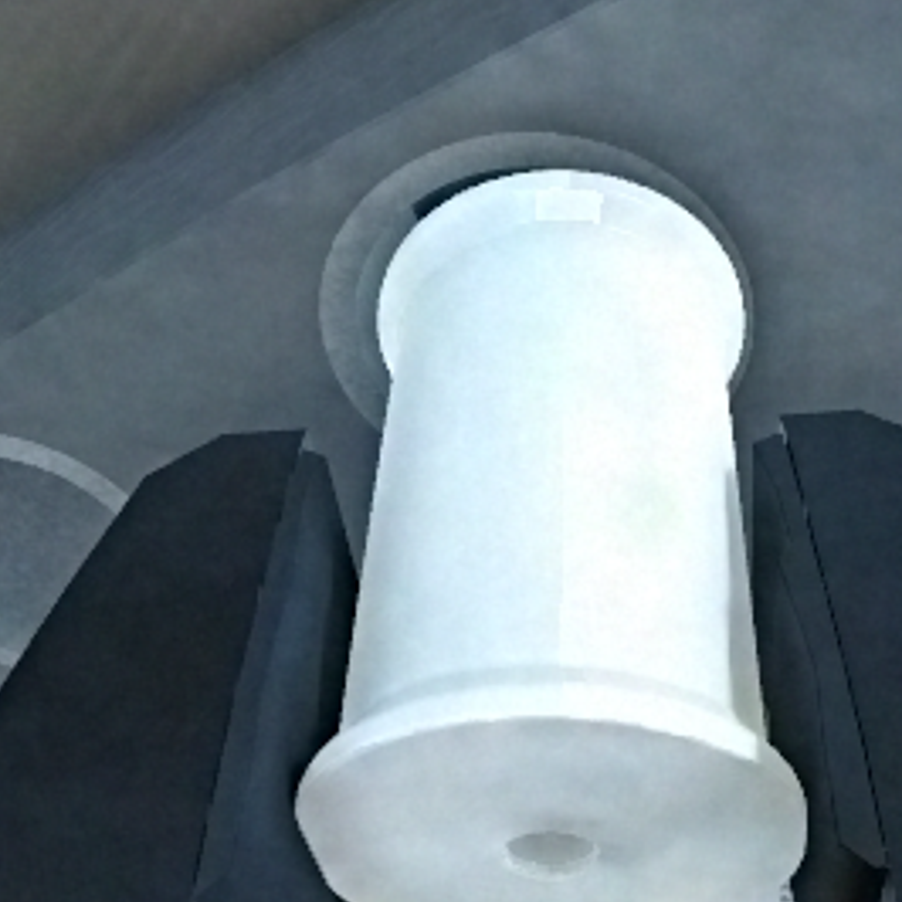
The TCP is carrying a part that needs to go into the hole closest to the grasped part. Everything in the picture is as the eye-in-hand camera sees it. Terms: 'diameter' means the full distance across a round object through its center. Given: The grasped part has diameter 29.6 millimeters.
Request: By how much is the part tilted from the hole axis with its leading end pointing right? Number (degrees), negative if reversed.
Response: -2
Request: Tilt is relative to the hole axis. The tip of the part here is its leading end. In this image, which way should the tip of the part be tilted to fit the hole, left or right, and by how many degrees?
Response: Right, 2 degrees
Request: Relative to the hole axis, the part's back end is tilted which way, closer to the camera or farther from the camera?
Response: farther
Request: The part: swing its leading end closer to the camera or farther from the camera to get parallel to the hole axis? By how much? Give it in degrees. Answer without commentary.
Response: farther, 5°
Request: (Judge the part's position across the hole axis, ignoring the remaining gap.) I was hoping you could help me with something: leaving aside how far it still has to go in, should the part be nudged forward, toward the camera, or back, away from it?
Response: back
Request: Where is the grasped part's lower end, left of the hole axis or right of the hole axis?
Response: right
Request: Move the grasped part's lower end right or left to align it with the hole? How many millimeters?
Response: left, 2.1 mm
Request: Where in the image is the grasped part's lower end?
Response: [560, 322]
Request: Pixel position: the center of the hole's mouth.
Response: [535, 329]
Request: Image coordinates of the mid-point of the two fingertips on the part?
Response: [551, 532]
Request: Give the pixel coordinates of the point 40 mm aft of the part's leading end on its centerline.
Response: [552, 742]
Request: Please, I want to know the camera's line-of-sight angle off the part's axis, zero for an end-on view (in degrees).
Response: 39°
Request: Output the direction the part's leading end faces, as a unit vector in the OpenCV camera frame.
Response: [-0.02, -0.65, 0.76]
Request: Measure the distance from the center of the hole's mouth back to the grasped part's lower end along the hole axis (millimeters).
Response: 3.0 mm
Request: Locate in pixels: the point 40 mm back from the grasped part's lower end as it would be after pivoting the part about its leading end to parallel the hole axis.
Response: [535, 710]
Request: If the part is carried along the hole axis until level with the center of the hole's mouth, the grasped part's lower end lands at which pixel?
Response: [562, 301]
